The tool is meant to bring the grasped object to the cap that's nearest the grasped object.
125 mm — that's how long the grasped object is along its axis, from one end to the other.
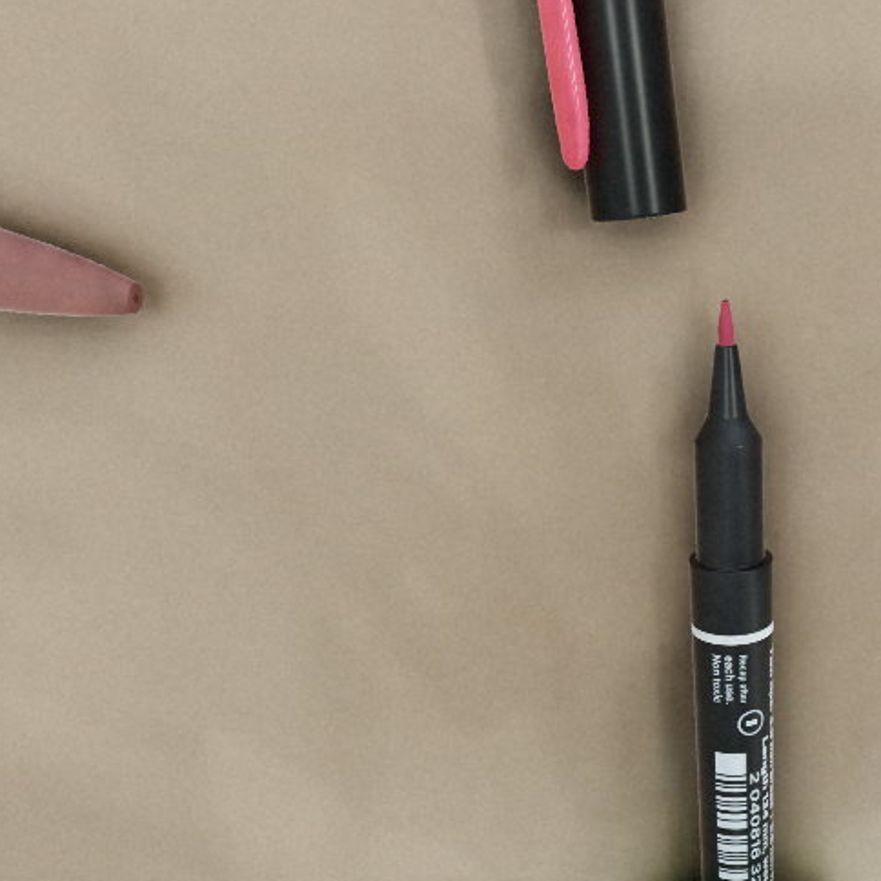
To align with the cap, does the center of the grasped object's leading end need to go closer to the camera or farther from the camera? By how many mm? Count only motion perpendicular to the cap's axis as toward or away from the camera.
Unclear from this view: somewhere between 11 mm closer and 4 mm farther. A closer look or another angle would help.
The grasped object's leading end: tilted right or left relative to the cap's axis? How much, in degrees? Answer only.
4° right
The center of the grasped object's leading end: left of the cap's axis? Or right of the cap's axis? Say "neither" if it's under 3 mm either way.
Right
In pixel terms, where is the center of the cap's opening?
(639, 216)
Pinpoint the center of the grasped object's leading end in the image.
(725, 299)
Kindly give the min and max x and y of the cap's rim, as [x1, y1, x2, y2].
[600, 211, 678, 221]
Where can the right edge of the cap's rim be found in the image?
(679, 211)
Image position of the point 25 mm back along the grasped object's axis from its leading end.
(729, 507)
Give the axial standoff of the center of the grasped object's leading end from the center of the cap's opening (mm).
10
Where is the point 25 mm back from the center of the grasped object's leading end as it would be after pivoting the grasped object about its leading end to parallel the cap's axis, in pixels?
(744, 506)
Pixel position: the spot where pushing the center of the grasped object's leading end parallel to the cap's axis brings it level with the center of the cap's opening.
(716, 206)
